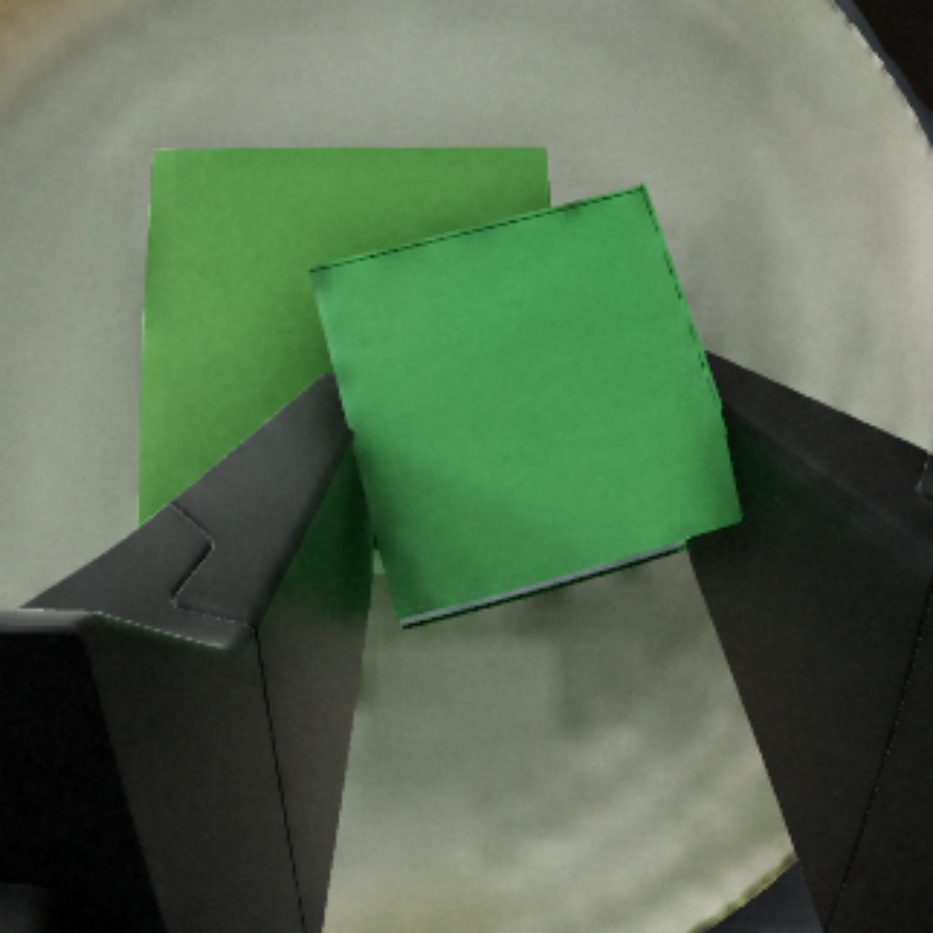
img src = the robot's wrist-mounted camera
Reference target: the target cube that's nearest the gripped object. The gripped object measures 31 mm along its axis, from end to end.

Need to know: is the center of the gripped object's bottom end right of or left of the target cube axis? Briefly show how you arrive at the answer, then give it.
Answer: Leading end at (505, 457), target cube at (351, 337)
Gap along the axis ≈ 5.4 mm
Pushed straight on, it lands at (500, 464)
Its miss has a component of 148.2 px right
Scale that way ≈ 8.73 px/mm
Offset = 148.2 / 8.73 = 17.0 mm
Answer: right

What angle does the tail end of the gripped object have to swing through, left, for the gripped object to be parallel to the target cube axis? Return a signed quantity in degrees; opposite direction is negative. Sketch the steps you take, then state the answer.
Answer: Leading end at (505, 457)
30 mm back along its center line: (531, 392)
If it were straight, that would be at (548, 396)
The difference has a component of 17.1 px left
At about 11.83 px/mm, that's 17.1 / 11.83 = 1.4 mm
Its tail end leans asin(1.4 / 30) = 3° that way, so its leading end points right
Answer: -3

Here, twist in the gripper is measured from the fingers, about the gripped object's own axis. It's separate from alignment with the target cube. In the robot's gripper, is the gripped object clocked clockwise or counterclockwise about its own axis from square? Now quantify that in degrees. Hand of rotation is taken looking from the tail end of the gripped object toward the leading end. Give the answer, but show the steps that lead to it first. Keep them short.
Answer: Across its leading end, its midline runs from (367, 492) to (639, 419)
Square in the fingers, that would run from (363, 464) to (645, 447)
So it's rolled about 12° counterclockwise
Answer: 12° counterclockwise

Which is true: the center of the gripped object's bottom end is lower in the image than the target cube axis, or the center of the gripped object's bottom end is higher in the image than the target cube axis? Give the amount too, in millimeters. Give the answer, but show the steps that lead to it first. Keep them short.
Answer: Leading end at (505, 457), target cube at (351, 337)
Gap along the axis ≈ 5.4 mm
Pushed straight on, it lands at (500, 464)
Its miss has a component of 127.8 px down in the image
Scale that way ≈ 8.5 px/mm
Offset = 127.8 / 8.5 = 15.0 mm
Answer: 15.0 mm lower

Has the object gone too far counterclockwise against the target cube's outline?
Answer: Yes
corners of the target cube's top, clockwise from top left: (153, 146), (548, 143), (573, 544), (132, 548)
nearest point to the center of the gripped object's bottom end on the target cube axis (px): (350, 324)
